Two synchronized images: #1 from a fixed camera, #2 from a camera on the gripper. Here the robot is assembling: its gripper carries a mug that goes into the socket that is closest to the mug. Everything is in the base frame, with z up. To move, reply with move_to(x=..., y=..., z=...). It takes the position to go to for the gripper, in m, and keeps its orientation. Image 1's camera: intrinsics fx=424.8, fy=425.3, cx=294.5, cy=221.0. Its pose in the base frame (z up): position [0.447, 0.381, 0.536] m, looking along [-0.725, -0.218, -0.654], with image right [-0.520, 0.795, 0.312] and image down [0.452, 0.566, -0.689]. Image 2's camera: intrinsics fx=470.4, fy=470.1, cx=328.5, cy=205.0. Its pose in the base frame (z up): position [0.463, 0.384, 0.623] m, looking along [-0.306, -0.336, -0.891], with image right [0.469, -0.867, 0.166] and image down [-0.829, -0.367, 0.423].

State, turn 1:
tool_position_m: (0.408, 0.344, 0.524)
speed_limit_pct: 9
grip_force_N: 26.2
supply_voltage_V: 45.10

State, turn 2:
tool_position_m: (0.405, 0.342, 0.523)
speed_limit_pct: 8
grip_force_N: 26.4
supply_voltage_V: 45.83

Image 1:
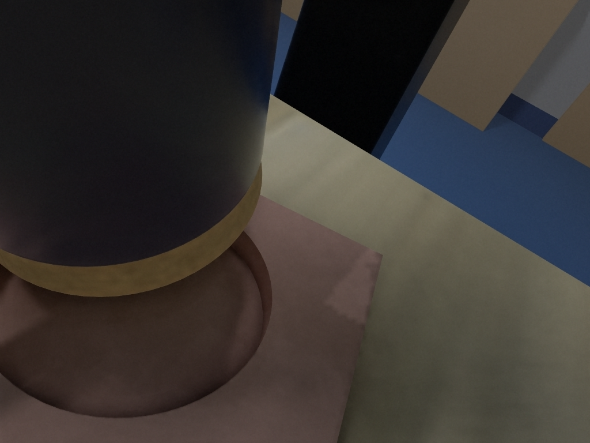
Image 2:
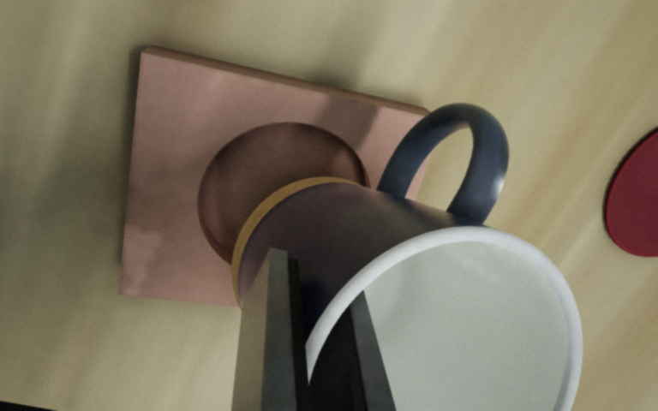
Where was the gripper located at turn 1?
(0.408, 0.344, 0.524)
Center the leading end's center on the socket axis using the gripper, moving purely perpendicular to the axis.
move_to(x=0.416, y=0.362, z=0.523)
